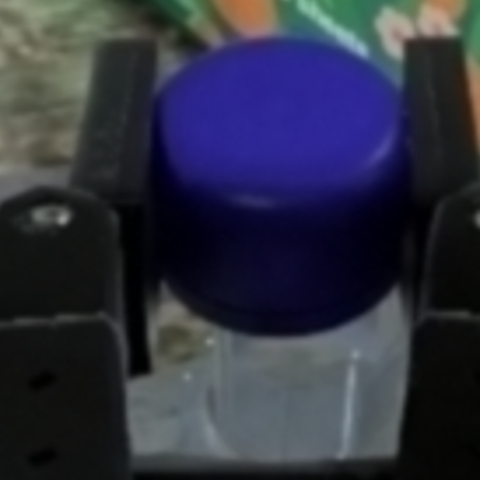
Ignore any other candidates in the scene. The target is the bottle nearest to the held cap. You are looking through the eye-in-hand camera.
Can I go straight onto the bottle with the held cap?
No. Swing the held cap's back end 3° right and 5° to the near side, pivoting on its leading end. Shift the held cap 4 mm right and 1 mm to the near side. Then push it straight on.
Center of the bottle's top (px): (309, 320)
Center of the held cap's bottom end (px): (281, 243)
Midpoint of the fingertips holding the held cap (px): (281, 116)
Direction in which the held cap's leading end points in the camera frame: [0.01, 0.71, 0.70]
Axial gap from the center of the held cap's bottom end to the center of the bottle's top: 13 mm
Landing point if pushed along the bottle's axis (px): (278, 309)
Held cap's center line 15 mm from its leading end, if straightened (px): (285, 154)
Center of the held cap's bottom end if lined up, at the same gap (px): (314, 253)
